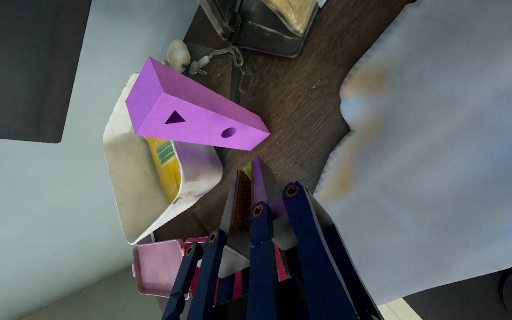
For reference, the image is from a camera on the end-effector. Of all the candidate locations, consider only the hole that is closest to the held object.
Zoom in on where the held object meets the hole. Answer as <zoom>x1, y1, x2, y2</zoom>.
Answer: <zoom>210, 110, 310, 210</zoom>
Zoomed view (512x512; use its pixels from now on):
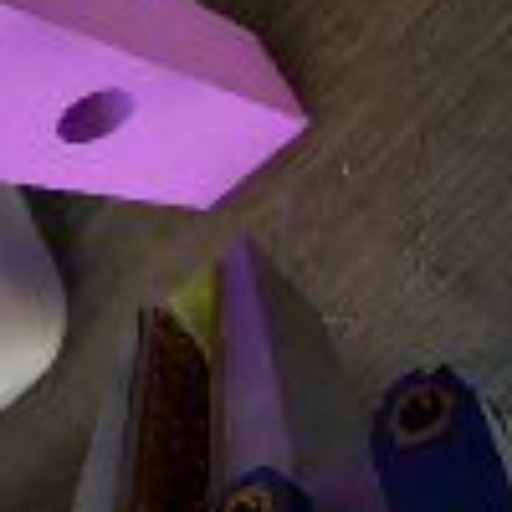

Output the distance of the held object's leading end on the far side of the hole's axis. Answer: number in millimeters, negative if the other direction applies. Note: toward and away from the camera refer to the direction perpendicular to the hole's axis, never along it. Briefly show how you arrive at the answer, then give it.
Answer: Leading end at (197, 276), hole at (96, 117)
Gap along the axis ≈ 38.3 mm
Pushed straight in, it lands at (103, 104)
Its miss has a component of 8.2 px to the near side
Scale that way ≈ 2.82 px/mm
Offset = 8.2 / 2.82 = 2.9 mm
Answer: -2.9

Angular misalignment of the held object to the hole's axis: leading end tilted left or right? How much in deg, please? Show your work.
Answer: Leading end at (197, 276)
10 mm back along its center line: (229, 325)
If it were straight, that would be at (224, 326)
The difference has a component of 5.1 px right
At about 5.92 px/mm, that's 5.1 / 5.92 = 0.9 mm
Its back end leans asin(0.9 / 10) = 5° that way, so its leading end points left
Answer: 5° left

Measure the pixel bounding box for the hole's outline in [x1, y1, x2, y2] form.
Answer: [56, 88, 135, 143]

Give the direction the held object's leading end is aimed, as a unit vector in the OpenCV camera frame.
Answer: [-0.55, -0.82, 0.12]

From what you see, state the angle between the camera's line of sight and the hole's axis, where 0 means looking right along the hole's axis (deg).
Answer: 59

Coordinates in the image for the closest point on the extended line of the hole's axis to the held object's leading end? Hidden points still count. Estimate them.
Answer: (188, 287)
